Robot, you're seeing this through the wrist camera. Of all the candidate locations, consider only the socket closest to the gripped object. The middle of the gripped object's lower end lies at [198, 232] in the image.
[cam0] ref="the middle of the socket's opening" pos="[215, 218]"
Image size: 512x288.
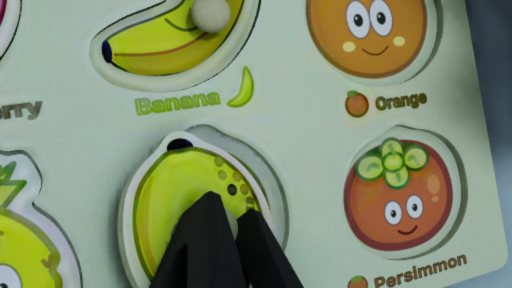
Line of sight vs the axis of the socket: 17°
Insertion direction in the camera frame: [-0.36, 0.06, 0.93]
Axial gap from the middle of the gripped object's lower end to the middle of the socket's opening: 0.0108 m
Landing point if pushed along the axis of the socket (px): [189, 229]

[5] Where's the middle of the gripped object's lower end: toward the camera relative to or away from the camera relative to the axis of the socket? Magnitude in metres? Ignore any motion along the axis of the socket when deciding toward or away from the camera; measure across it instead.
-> 0.0073 m toward

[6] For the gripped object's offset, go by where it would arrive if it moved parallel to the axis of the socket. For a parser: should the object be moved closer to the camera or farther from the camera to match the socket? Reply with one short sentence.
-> It should be moved farther from the camera.

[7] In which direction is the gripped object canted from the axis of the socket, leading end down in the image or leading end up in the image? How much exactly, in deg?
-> 17° down

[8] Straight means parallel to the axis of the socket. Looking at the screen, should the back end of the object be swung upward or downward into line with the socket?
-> downward

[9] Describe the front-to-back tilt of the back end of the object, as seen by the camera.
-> Leaning away from the camera

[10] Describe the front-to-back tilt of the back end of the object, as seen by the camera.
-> Leaning away from the camera
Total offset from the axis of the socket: 0.0089 m
